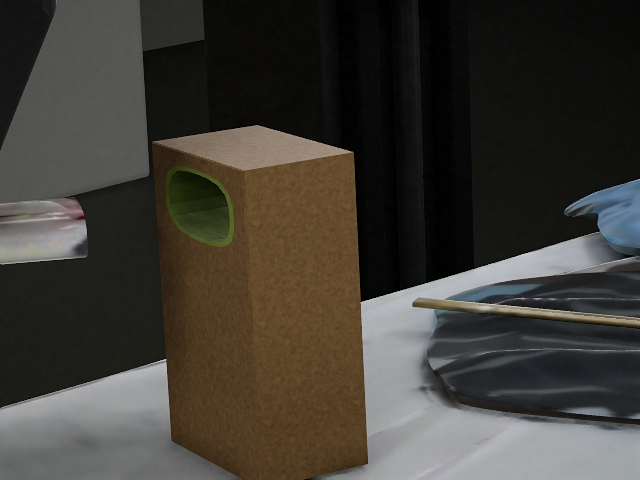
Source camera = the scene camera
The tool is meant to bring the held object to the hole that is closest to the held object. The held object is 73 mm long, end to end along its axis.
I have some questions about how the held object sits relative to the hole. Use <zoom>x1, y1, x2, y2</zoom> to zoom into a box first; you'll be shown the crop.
<zoom>0, 20, 370, 390</zoom>
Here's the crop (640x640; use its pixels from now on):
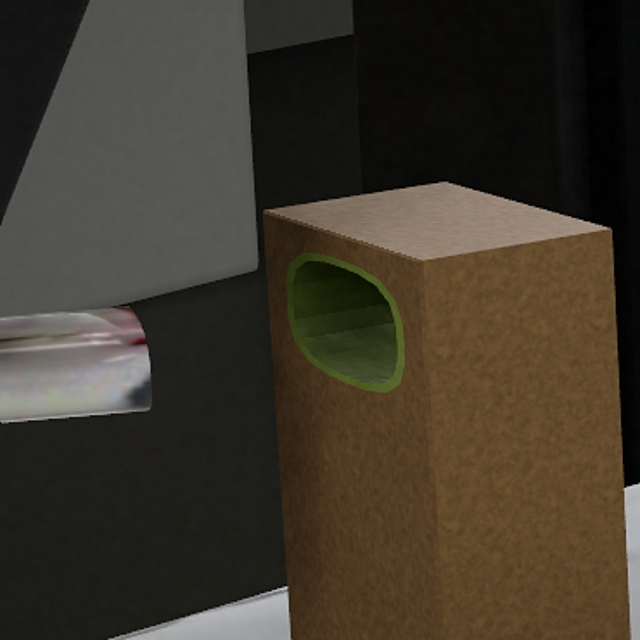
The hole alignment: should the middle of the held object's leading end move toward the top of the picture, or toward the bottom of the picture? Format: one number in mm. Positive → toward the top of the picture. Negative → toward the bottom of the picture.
0
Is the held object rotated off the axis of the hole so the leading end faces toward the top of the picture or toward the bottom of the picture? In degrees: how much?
5.2° down
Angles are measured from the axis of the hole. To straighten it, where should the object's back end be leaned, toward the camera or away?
It should be leaned toward the camera.
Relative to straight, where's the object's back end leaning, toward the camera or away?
It's leaning away from the camera.
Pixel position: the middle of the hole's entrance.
[343, 321]
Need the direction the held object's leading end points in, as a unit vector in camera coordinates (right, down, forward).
[0.98, -0.08, 0.20]
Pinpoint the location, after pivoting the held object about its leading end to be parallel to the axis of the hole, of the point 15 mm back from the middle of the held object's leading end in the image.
[50, 373]
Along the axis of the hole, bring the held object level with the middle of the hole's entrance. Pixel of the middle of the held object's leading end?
[345, 322]
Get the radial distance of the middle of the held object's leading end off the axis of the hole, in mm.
0
